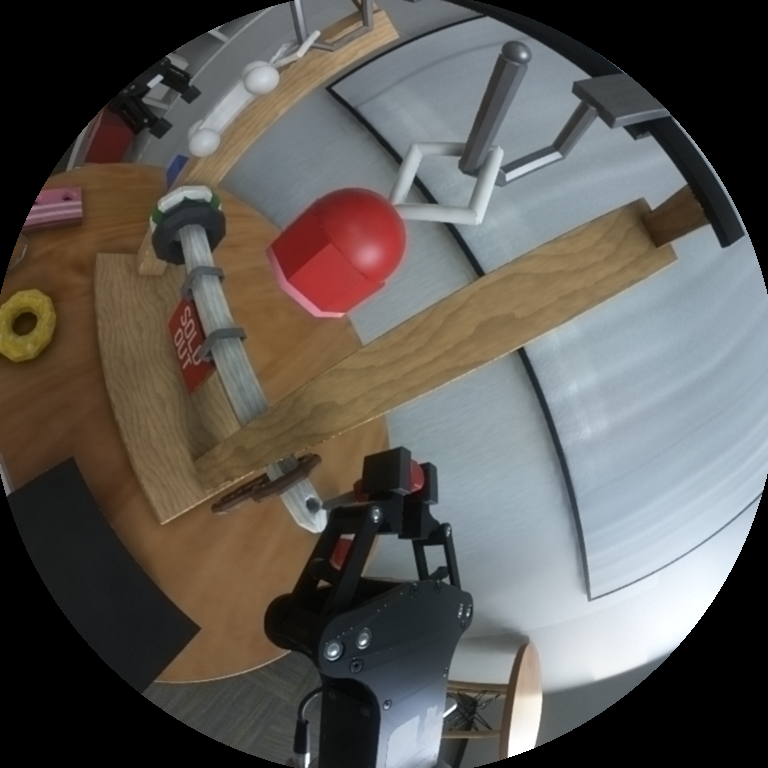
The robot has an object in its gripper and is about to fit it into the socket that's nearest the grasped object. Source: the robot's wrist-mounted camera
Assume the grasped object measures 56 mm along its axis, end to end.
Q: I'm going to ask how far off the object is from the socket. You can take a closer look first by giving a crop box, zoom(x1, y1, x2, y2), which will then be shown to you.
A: zoom(270, 460, 370, 560)
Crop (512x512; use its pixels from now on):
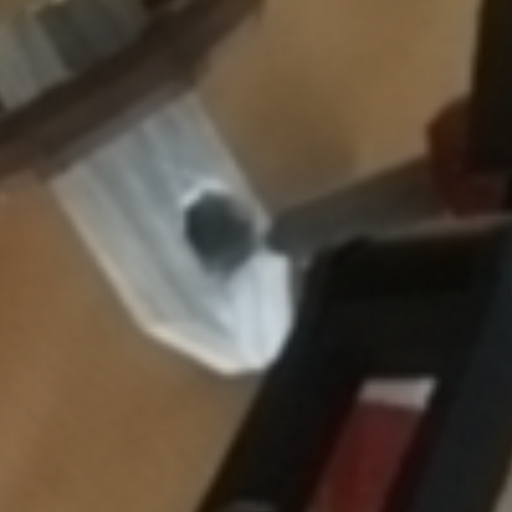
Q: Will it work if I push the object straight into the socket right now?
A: Not yet. Tilt the object's tail end 5 deg toward the bottom of the picture, pivoting on its leading end. Move the object 2.9 mm toward the top of the picture and 2.2 mm toward the viewer. Then guide it straight in.
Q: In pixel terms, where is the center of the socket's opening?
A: (219, 225)
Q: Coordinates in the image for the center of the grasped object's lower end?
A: (272, 243)
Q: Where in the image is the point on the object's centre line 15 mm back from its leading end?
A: (377, 206)
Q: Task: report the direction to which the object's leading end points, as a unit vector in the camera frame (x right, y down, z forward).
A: [-0.79, 0.49, 0.38]
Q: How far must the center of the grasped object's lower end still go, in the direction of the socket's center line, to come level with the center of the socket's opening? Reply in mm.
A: 4.6 mm
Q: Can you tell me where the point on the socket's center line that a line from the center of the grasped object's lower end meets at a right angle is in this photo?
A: (248, 219)
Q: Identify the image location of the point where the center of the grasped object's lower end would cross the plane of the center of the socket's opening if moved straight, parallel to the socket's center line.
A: (242, 249)
